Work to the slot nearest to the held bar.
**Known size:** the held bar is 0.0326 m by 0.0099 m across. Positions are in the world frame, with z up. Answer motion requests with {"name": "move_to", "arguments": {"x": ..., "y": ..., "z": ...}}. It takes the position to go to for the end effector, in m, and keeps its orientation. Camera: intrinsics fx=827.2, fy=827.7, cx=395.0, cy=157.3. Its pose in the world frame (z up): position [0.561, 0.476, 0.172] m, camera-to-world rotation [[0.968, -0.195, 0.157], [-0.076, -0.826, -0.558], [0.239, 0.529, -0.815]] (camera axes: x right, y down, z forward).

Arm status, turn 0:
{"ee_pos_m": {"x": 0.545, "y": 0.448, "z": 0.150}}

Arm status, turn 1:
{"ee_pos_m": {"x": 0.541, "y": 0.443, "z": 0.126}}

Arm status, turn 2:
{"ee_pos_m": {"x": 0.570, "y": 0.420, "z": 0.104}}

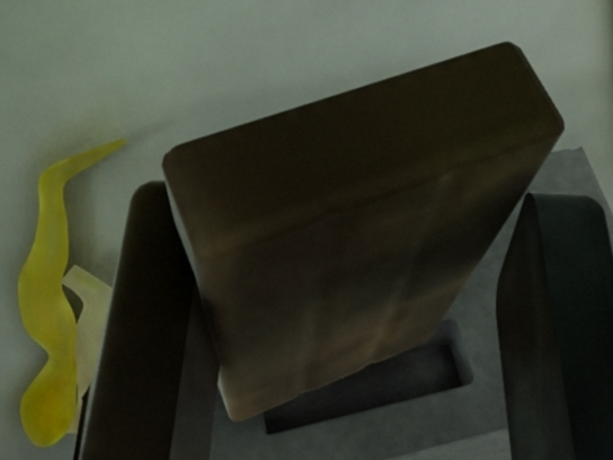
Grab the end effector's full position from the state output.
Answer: {"x": 0.570, "y": 0.420, "z": 0.104}
